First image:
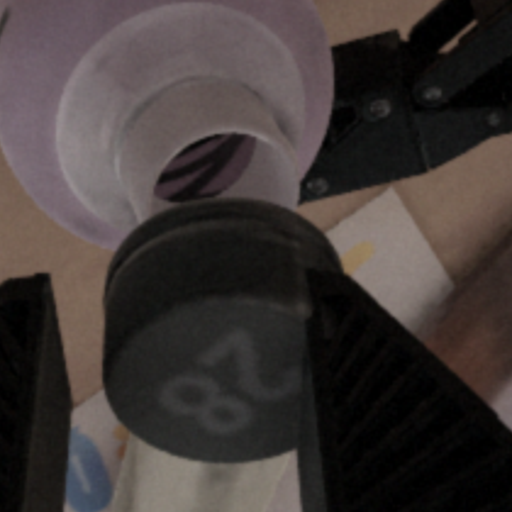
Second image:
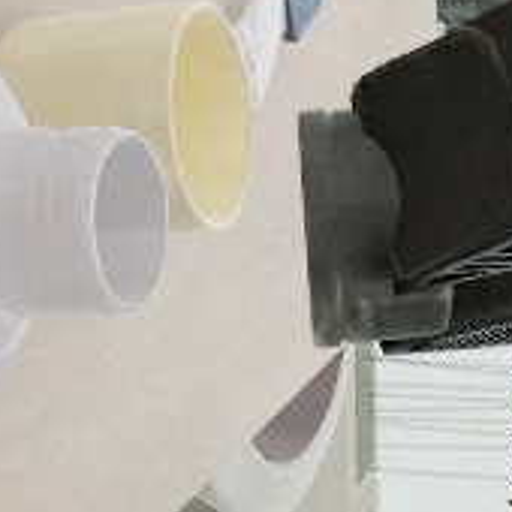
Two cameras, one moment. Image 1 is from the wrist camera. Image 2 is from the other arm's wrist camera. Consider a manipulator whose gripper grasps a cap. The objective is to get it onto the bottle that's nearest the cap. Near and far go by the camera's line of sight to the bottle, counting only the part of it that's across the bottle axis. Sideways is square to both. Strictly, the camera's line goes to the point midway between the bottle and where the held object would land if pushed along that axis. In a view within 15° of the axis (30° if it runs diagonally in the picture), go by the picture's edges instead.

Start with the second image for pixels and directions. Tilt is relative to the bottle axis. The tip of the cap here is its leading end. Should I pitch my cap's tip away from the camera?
Yes.
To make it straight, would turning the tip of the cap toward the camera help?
No
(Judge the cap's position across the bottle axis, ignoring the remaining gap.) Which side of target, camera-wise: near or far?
Far.
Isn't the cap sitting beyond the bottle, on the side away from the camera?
Yes
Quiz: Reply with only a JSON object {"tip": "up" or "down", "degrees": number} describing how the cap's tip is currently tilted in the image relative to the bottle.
{"tip": "down", "degrees": 3.3}
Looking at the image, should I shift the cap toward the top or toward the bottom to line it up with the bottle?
Shift it toward the top of the image.
